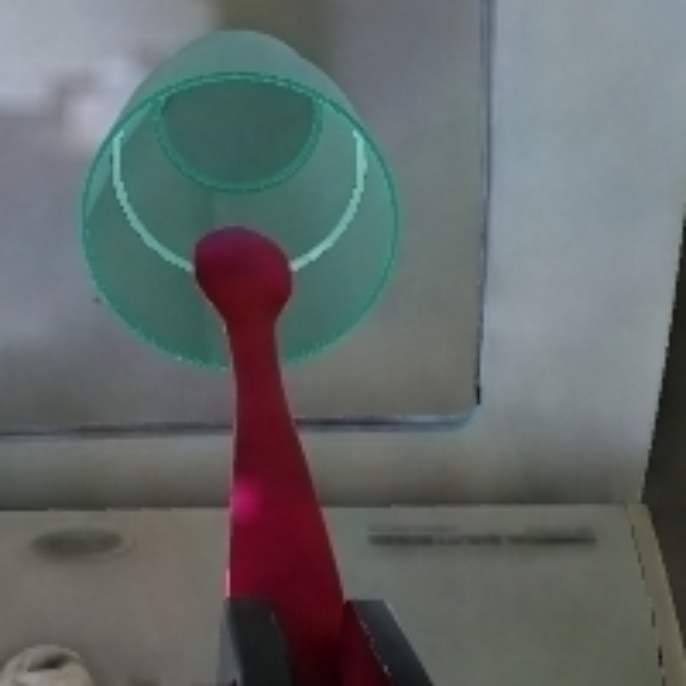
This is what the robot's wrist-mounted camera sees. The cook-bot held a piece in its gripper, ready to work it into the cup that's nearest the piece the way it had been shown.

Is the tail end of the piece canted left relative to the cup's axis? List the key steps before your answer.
Leading end at [239, 229]
50 mm back along its center line: [251, 324]
If it were straight, that would be at [238, 301]
The difference has a component of 13.6 px right
At about 4.38 px/mm, that's 13.6 / 4.38 = 3.1 mm
Its tail end leans asin(3.1 / 50) = 4° that way, so its leading end points left
Final answer: No
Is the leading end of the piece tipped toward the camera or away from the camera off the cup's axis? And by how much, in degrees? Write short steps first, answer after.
If it were straight, the piece would be seen about 19° from end-on
It's seen about 26° from end-on
Its tail end leans 26 - 19 = 7° away from the camera, so its leading end points toward the camera
Final answer: Toward, 7 degrees
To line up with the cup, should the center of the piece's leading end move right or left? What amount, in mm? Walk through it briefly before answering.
Leading end at [239, 229], cup at [239, 228]
Gap along the axis ≈ 1.0 mm
Pushed straight in, it lands at [239, 228]
Its miss has a component of 0.4 px left
Scale that way ≈ 3.73 px/mm
Offset = 0.4 / 3.73 = 0.1 mm
Final answer: Right, 0.1 mm
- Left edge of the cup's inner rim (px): [86, 227]
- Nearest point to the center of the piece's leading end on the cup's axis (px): [239, 229]
